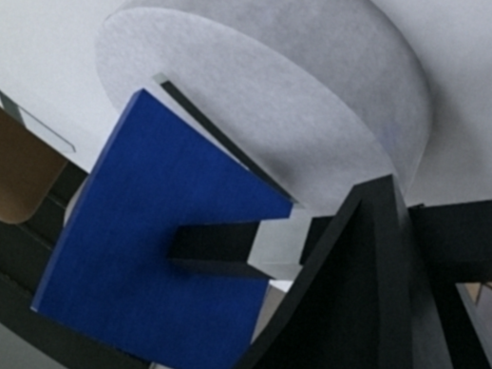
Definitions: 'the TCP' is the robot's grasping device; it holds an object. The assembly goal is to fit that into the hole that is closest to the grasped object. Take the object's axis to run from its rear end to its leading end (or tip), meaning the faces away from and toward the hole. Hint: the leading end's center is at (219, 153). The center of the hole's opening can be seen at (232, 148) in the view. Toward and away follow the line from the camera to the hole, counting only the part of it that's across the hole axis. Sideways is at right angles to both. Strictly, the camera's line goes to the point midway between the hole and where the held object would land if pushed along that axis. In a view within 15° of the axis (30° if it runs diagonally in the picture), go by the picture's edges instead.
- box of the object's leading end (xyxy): [133, 87, 294, 204]
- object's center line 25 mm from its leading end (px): (193, 215)
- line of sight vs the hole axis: 67 degrees
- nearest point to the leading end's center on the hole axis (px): (220, 169)
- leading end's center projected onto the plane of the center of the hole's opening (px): (232, 131)
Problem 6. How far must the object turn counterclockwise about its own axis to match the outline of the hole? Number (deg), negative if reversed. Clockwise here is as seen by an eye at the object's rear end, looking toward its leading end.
1
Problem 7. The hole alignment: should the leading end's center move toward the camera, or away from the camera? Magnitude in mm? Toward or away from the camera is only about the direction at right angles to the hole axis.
away, 13.3 mm
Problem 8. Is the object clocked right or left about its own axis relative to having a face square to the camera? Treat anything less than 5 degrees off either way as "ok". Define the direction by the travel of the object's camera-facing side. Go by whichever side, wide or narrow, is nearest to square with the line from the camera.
right
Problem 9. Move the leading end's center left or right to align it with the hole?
right
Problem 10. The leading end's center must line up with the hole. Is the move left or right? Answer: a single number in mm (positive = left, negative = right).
-3.4
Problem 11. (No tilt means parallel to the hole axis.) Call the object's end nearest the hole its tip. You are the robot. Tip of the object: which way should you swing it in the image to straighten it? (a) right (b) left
a
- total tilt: 8 degrees
